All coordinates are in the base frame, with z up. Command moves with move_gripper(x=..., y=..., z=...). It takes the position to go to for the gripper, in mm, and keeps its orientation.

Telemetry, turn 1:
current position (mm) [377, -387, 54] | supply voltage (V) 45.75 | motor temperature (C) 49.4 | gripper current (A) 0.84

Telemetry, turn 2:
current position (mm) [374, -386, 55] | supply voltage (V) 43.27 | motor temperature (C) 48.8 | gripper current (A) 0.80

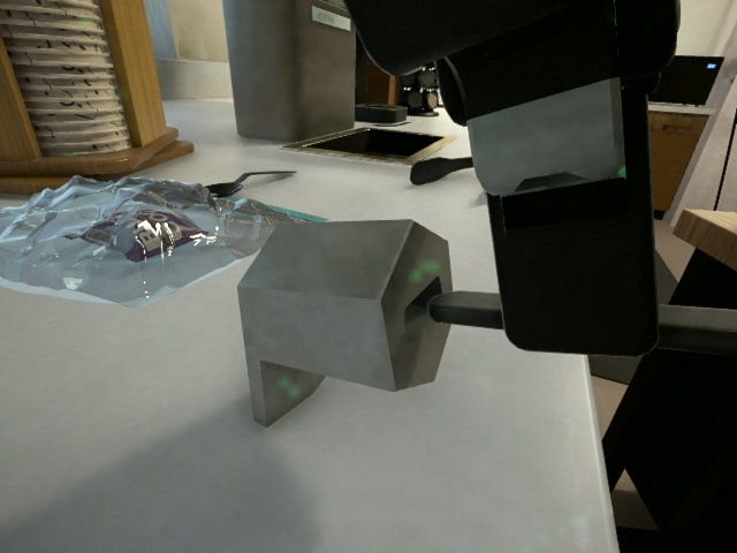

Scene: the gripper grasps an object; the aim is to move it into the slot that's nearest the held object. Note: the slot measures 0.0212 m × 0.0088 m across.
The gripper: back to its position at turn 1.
move_gripper(x=377, y=-387, z=54)
